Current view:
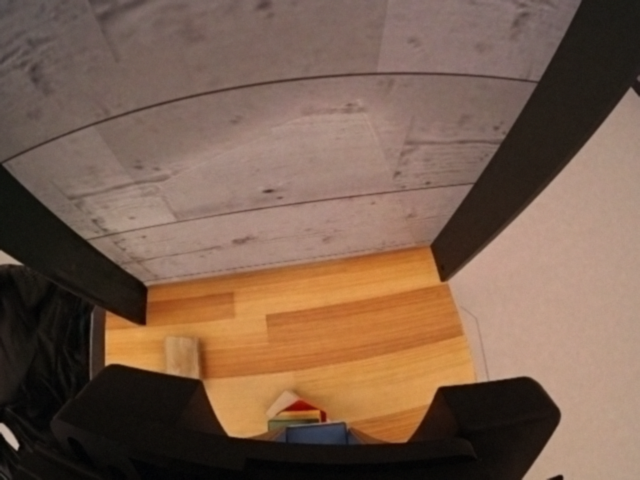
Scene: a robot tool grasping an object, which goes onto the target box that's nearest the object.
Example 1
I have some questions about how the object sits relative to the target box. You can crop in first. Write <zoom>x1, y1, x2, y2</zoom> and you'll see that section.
<zoom>240, 320, 400, 480</zoom>
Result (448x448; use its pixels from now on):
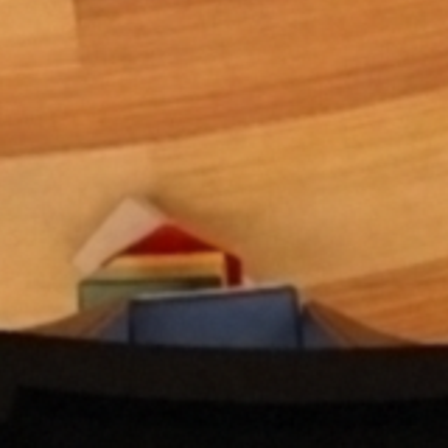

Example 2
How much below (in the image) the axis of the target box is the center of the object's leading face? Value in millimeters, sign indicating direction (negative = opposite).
2.0

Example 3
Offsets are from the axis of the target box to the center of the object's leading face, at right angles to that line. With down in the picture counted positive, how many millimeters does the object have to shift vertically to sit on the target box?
-2.0 mm

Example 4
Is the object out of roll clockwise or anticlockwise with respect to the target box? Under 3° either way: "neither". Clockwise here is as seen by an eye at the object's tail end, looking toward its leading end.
neither

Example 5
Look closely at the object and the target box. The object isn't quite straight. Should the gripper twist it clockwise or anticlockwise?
clockwise

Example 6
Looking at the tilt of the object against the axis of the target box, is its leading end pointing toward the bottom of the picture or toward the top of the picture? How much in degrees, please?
down, 6.0°

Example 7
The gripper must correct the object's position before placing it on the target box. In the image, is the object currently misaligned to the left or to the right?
To the right

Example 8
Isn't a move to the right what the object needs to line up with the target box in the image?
No
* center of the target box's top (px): (152, 346)
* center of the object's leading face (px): (218, 363)
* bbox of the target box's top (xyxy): [76, 276, 230, 411]
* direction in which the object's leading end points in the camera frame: [-0.01, 0.52, 0.86]

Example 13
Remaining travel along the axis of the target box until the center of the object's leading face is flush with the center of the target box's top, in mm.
Can't tell exactly when looking along the axis: probably 0 to 14 mm. A look from the side would help.
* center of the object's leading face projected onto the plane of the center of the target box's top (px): (218, 356)
